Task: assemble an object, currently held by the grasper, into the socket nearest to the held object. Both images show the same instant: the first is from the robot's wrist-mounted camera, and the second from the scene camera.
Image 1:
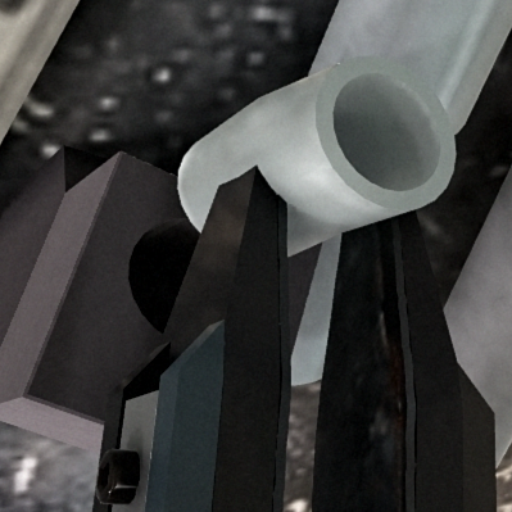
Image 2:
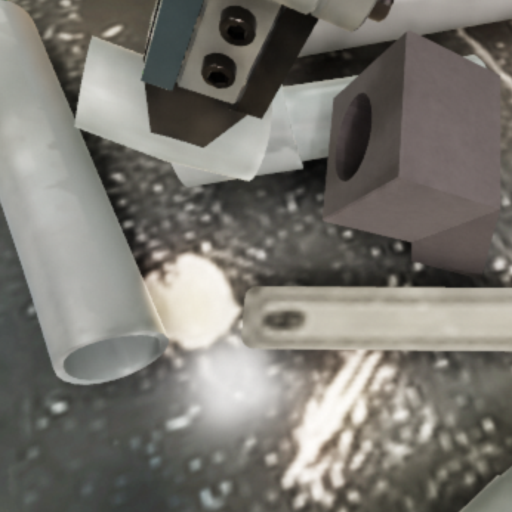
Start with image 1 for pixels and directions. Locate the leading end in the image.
[249, 195]
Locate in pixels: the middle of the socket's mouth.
[201, 283]
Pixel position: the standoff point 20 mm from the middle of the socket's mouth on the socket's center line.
[258, 259]
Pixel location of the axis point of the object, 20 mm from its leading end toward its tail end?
[317, 163]
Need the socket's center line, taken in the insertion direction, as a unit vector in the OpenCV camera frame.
[-0.52, 0.35, 0.78]
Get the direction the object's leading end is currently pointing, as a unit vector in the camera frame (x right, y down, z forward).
[-0.52, 0.33, 0.79]
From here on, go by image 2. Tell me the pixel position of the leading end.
[257, 138]
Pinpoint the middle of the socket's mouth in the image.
[352, 137]
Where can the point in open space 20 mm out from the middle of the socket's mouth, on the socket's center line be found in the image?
[278, 111]
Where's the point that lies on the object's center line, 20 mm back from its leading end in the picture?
[170, 109]
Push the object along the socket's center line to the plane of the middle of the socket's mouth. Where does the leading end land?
[338, 163]
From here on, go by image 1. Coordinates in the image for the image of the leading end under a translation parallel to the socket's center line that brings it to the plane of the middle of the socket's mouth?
[188, 227]
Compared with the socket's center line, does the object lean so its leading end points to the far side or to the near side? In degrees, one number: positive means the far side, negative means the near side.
+1
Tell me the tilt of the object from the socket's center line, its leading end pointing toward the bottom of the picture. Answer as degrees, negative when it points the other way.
-1
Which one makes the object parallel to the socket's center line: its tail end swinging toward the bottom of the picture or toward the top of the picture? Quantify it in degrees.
1 deg up
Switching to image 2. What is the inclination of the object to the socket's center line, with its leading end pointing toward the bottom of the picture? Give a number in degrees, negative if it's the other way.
+1
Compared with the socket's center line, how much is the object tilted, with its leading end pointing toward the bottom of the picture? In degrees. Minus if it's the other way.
+1
